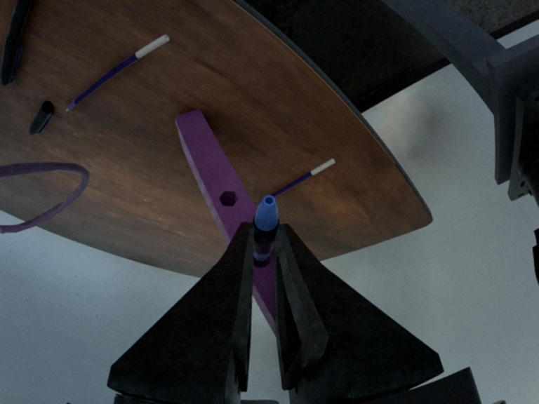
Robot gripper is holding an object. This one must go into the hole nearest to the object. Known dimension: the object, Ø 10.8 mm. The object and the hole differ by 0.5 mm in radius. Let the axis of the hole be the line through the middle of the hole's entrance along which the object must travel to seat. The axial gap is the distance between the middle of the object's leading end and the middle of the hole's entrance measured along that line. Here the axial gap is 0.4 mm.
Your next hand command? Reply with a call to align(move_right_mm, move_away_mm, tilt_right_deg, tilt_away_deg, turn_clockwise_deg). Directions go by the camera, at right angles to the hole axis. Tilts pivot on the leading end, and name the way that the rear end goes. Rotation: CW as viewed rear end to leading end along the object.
align(-0.2, -2.0, 0, -1, 0)

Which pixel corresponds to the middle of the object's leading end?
(261, 253)

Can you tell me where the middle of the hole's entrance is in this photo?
(260, 256)

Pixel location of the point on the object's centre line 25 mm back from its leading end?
(264, 234)

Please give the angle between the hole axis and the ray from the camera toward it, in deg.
18

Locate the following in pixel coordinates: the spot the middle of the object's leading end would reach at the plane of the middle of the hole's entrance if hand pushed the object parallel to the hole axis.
(261, 253)
